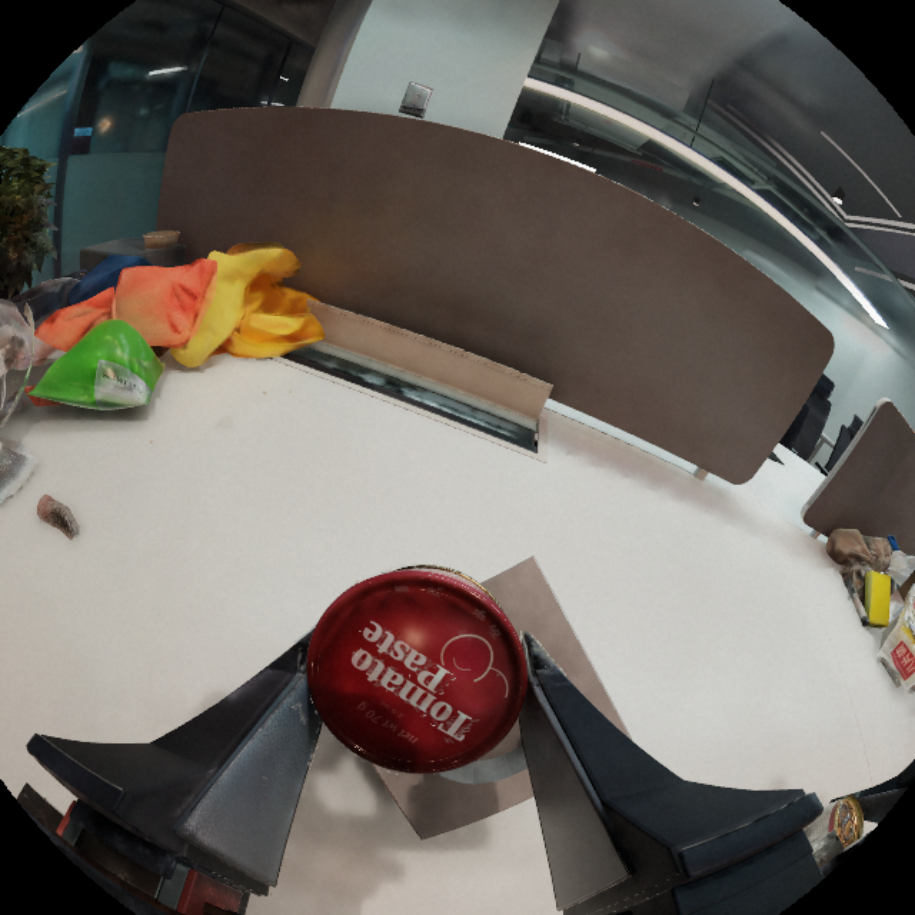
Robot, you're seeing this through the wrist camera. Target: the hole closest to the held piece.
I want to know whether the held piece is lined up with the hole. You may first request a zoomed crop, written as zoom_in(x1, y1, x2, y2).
zoom_in(240, 380, 720, 860)
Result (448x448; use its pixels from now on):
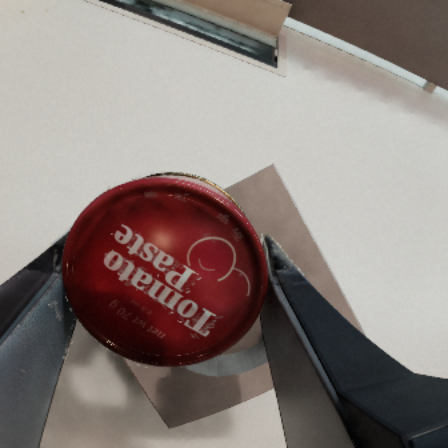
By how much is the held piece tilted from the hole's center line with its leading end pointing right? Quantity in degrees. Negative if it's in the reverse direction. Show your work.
Leading end at [173, 248]
30 mm back along its center line: [164, 272]
If it were straight, that would be at [164, 260]
The difference has a component of 0.2 px right
At about 3.8 px/mm, that's 0.2 / 3.8 = 0.1 mm
Its tail end leans asin(0.1 / 30) = 0° that way
Final answer: 0
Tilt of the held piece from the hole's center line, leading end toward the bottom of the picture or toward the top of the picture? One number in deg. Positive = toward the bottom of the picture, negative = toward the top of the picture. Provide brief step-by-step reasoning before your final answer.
Leading end at [173, 248]
30 mm back along its center line: [164, 272]
If it were straight, that would be at [164, 260]
The difference has a component of 11.7 px toward the bottom of the picture
At about 3.6 px/mm, that's 11.7 / 3.6 = 3.2 mm
Its tail end leans asin(3.2 / 30) = 6° that way, so its leading end points toward the top of the picture
Final answer: -6
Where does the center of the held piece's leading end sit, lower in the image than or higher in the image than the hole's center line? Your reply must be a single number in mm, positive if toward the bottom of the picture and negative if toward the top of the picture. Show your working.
Leading end at [173, 248], hole at [224, 314]
Gap along the axis ≈ 14.5 mm
Pushed straight in, it lands at [176, 244]
Its miss has a component of 69.4 px toward the top of the picture
Scale that way ≈ 2.44 px/mm
Offset = 69.4 / 2.44 = 28.4 mm
Final answer: -28.4
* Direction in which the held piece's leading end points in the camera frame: [0.00, 0.27, 0.96]
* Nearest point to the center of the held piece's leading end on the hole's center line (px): [226, 325]
